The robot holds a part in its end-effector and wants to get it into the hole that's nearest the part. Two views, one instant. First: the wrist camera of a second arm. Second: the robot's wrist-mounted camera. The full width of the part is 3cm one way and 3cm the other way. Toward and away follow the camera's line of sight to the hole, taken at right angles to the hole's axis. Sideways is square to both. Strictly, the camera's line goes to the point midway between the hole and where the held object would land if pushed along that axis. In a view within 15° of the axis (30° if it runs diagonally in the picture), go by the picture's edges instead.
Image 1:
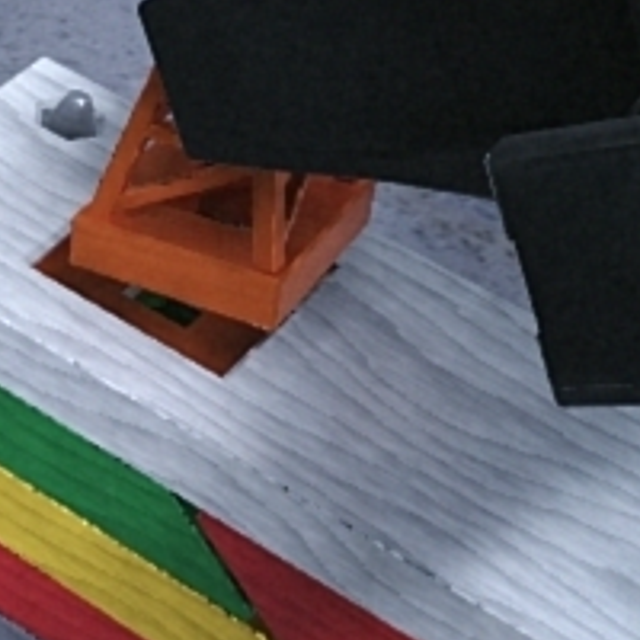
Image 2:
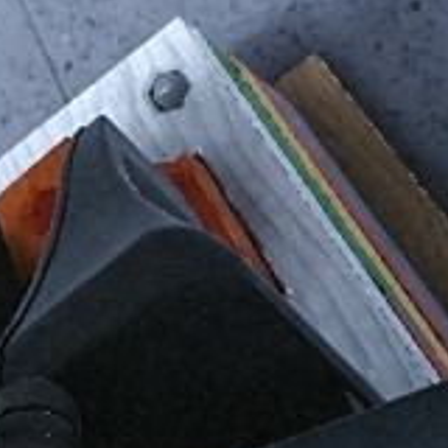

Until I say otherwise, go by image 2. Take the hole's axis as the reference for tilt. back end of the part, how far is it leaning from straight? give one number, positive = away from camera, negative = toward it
+9°

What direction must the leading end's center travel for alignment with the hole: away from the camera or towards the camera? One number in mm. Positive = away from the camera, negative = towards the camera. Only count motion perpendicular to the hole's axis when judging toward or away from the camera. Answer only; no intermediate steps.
3.6

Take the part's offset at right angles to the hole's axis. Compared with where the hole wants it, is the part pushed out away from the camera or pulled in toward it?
Pulled in

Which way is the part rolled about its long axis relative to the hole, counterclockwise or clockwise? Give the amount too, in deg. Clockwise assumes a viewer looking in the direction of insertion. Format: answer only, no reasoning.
Counterclockwise, 2 deg

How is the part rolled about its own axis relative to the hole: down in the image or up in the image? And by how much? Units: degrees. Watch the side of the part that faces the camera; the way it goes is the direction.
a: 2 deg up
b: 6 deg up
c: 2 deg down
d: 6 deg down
a

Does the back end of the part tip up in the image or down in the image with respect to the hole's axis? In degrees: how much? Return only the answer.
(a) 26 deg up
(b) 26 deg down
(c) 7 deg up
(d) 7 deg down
c

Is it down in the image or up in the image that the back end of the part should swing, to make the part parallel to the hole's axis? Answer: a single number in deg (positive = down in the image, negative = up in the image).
7

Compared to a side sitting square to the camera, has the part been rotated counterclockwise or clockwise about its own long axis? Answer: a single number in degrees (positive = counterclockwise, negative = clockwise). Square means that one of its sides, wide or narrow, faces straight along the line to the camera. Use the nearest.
-32
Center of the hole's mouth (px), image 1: [181, 264]
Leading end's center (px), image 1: [219, 246]
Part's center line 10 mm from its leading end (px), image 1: [227, 181]
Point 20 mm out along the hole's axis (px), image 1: [224, 144]
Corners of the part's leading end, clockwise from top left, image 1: [67, 267], [172, 167], [369, 225], [272, 336]
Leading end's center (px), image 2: [179, 276]
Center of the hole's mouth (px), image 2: [174, 264]
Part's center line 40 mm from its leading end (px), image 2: [48, 210]
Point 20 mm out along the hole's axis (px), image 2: [127, 253]
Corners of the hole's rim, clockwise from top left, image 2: [75, 240], [197, 146], [289, 292], [149, 392]
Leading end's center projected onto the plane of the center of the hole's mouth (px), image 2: [189, 278]
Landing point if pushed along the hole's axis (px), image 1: [209, 272]
